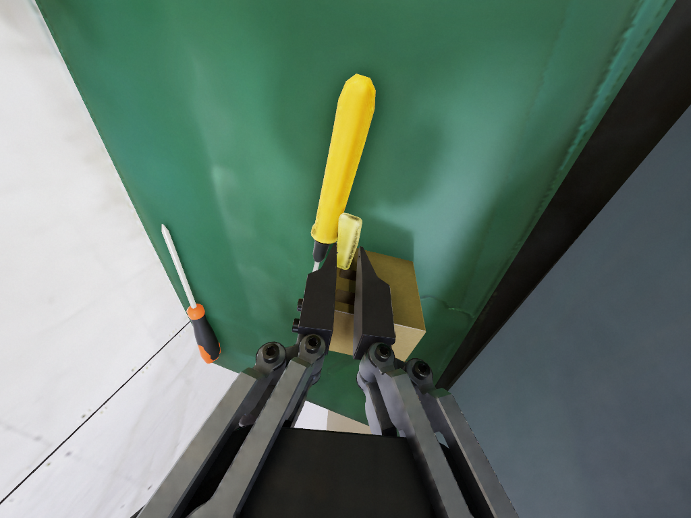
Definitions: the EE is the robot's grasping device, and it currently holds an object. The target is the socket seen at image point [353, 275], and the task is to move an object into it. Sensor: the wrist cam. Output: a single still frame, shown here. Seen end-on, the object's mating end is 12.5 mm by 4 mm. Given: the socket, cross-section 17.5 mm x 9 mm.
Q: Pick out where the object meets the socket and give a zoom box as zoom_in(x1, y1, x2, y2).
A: zoom_in(300, 190, 410, 300)
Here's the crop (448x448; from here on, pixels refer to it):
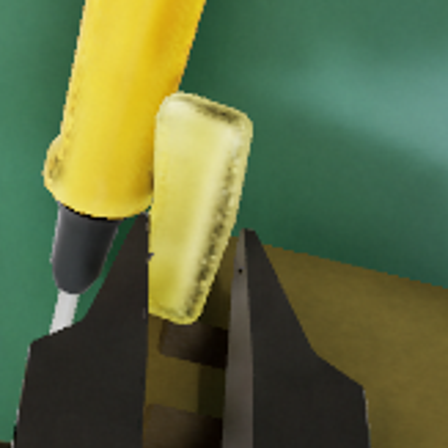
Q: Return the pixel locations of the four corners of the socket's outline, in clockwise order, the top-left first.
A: [164, 314], [275, 340], [273, 381], [156, 353]
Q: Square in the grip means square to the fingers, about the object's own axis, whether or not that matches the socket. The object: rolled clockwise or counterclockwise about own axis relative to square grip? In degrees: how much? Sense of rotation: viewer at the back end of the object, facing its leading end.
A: 13 deg clockwise
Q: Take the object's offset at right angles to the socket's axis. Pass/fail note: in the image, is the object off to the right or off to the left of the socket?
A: Off to the left
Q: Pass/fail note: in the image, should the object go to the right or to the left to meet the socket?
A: To the right
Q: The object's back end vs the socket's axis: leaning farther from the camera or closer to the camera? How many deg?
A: 0 deg
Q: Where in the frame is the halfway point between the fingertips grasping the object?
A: [195, 235]
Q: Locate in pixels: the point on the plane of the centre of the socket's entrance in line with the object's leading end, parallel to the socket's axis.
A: [161, 315]
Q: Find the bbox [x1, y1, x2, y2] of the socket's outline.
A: [156, 314, 275, 381]
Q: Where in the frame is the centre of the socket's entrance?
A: [217, 347]
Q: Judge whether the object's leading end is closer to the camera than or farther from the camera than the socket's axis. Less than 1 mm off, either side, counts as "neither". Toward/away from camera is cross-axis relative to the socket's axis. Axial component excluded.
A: Farther
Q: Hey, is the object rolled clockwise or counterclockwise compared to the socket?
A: Clockwise
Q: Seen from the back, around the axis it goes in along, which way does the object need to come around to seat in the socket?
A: Counterclockwise
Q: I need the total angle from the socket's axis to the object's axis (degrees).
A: 0
